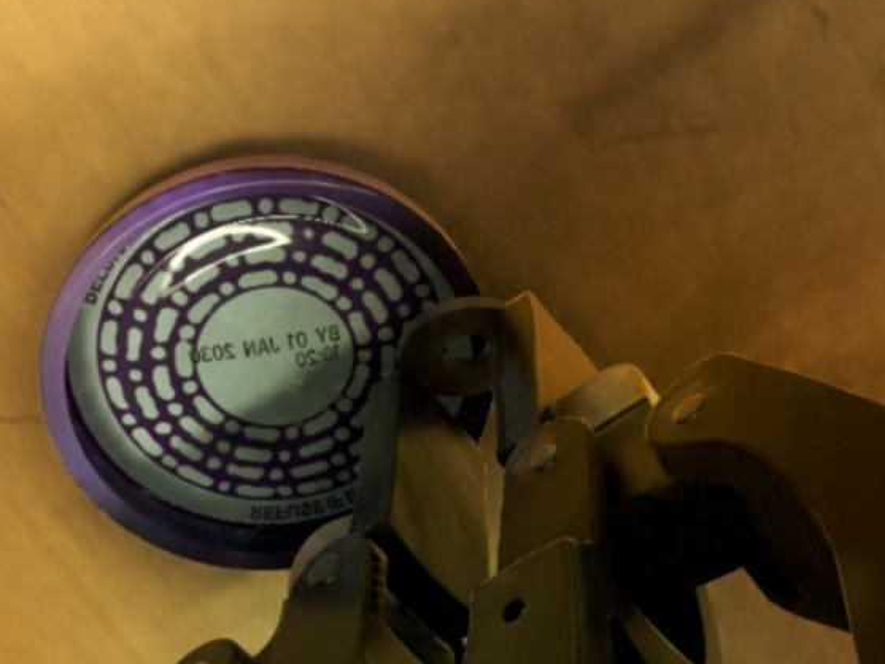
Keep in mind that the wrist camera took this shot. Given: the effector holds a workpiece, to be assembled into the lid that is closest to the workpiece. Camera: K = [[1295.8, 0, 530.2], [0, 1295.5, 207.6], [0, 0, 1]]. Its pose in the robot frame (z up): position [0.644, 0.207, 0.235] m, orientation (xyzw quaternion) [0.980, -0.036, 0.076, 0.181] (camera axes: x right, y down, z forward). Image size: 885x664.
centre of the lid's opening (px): [274, 380]
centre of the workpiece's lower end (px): [463, 342]
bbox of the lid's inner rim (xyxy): [64, 192, 472, 550]
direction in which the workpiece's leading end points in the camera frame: [-0.22, -0.66, 0.72]
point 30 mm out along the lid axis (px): [269, 491]
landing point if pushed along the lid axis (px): [460, 330]

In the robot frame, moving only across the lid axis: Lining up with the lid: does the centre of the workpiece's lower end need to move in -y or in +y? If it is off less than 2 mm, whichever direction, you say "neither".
-y

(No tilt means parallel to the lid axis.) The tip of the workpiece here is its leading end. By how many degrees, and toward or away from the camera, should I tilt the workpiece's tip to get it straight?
22 degrees, away from the camera.

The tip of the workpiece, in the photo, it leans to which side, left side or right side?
left

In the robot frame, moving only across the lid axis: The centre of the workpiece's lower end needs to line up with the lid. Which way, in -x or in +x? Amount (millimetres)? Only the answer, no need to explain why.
28 mm -x

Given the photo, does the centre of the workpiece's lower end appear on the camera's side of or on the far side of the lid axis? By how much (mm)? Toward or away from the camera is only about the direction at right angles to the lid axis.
5 mm to the camera's side

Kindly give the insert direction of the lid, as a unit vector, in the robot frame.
[0.00, 0.00, -1.00]

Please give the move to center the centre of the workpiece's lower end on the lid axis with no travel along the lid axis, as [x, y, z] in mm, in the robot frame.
[-28.2, -5.0, 0.0]
